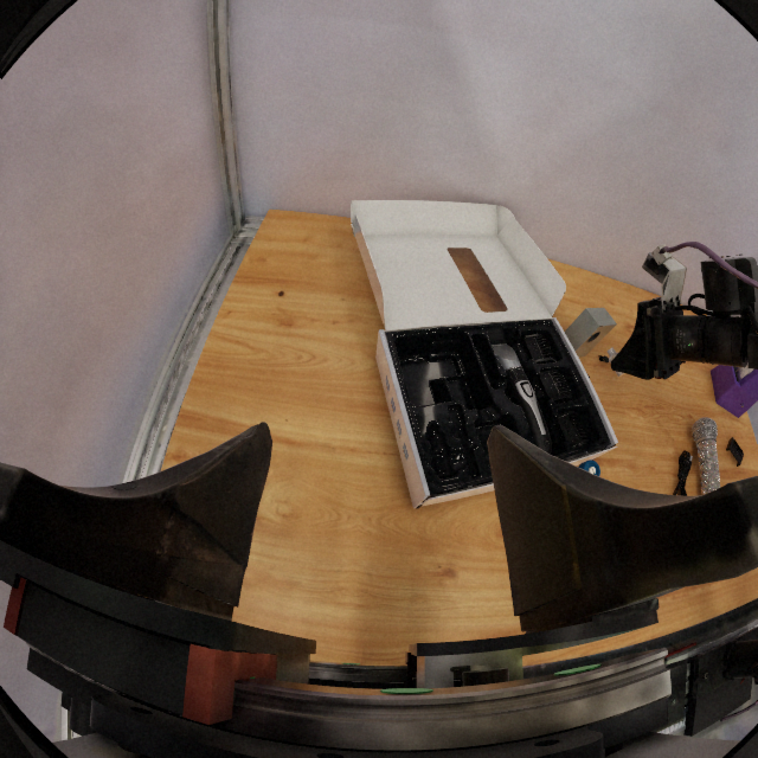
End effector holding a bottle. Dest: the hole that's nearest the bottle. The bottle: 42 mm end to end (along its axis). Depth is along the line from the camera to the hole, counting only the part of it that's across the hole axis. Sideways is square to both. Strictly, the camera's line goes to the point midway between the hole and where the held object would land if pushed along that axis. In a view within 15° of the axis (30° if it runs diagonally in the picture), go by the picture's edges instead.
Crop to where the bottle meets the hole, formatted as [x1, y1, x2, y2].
[540, 280, 660, 400]
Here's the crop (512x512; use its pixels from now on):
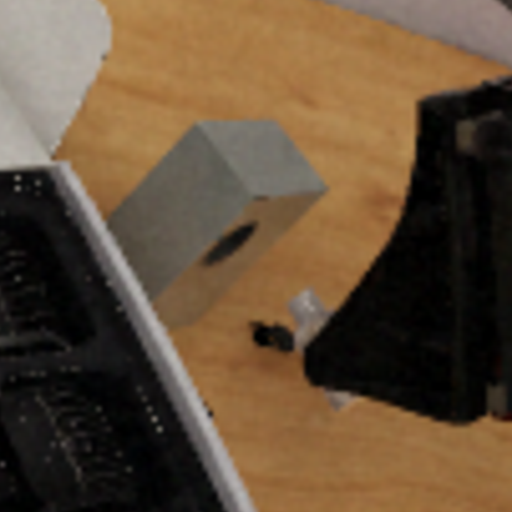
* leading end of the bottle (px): [299, 296]
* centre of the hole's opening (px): [229, 244]
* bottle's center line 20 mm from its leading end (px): [327, 345]
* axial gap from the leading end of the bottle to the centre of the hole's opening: 32 mm
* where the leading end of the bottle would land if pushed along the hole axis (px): [248, 225]

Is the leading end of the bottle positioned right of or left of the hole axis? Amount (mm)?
10 mm right

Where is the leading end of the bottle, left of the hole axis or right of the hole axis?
right

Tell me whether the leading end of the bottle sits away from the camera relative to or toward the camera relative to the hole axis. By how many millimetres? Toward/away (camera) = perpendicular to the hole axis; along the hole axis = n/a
Unclear from this view: probably between 17 mm toward and 13 mm away. I'd look again from closer, or from another side.
